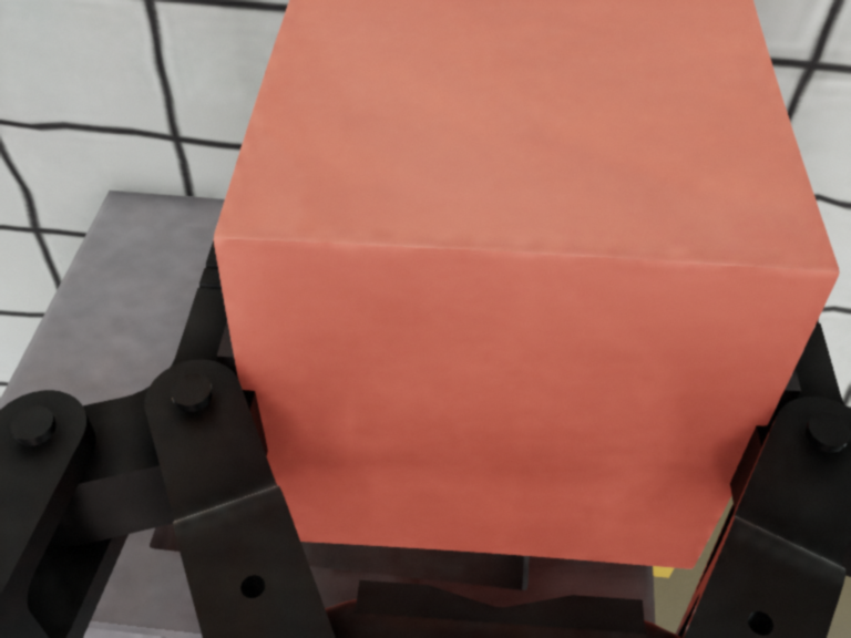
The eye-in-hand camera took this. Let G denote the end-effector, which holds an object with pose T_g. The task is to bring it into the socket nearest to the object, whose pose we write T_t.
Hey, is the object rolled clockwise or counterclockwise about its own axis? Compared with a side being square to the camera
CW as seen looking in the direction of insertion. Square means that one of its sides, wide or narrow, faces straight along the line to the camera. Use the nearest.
counterclockwise
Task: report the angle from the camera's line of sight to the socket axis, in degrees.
35.7
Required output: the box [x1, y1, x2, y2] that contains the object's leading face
[276, 250, 695, 571]
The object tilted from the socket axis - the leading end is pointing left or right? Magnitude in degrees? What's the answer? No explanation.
0.7° left
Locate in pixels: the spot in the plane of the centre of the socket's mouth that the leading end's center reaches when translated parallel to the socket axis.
(485,447)
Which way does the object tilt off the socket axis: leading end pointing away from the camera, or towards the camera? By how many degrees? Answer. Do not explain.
1.0° towards
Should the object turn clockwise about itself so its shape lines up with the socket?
yes
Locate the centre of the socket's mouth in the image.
(366,410)
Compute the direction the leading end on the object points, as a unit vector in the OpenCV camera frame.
[0.00, 0.67, 0.74]
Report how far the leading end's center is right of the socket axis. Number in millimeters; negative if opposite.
24.7
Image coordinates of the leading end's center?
(489,388)
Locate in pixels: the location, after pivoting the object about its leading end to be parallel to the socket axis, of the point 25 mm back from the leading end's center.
(496,299)
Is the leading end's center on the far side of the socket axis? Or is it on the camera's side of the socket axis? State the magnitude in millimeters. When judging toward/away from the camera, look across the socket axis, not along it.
9.9 mm to the camera's side
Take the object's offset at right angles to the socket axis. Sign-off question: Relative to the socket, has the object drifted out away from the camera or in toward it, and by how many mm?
In toward the camera, 9.9 mm
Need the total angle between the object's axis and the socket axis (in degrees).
1.2
